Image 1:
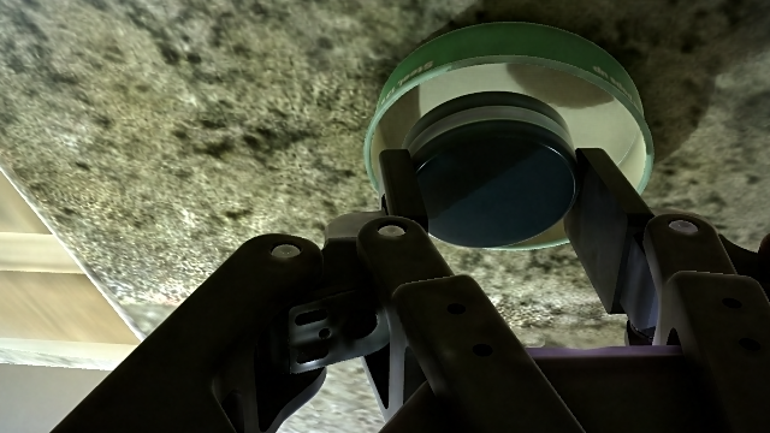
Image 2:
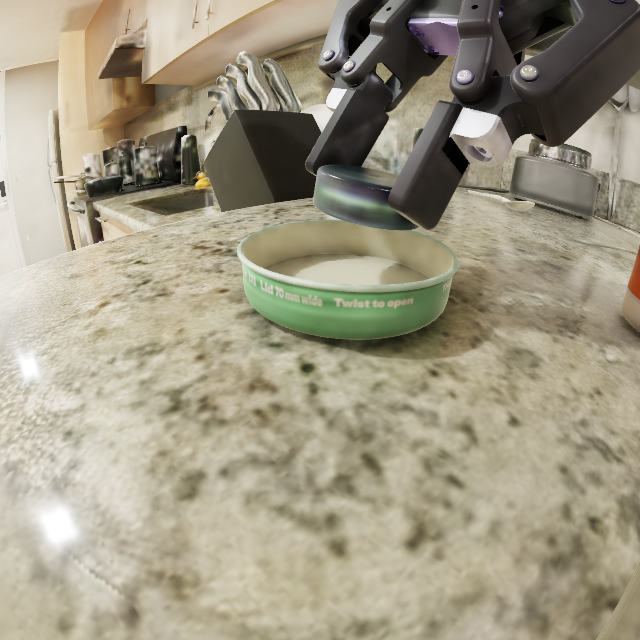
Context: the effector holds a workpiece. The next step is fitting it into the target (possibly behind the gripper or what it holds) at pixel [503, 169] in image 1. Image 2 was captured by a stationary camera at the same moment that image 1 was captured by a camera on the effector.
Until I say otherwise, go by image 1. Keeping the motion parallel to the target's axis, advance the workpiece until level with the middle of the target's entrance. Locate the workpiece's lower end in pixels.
(486, 128)
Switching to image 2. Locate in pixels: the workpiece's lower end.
(367, 211)
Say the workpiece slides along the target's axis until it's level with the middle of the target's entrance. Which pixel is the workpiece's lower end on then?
(366, 233)
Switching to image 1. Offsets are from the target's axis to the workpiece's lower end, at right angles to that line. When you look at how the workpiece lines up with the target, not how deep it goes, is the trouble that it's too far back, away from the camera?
No
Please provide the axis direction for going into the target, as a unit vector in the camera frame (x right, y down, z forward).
[0.13, -0.79, 0.60]
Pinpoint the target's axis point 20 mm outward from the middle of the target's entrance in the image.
(500, 231)
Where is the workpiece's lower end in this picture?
(485, 154)
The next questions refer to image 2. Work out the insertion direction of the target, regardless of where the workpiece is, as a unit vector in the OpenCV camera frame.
[-0.02, 0.87, 0.49]
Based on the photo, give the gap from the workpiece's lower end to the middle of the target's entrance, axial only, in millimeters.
8.6 mm
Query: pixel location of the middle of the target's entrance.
(348, 242)
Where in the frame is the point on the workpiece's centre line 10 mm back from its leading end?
(372, 185)
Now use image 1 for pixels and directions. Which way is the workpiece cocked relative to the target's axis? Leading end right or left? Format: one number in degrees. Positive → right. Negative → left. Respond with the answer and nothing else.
-8
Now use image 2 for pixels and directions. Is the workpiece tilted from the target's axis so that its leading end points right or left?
left
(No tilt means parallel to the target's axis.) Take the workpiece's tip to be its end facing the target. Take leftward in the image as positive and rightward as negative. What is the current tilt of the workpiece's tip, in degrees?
7°
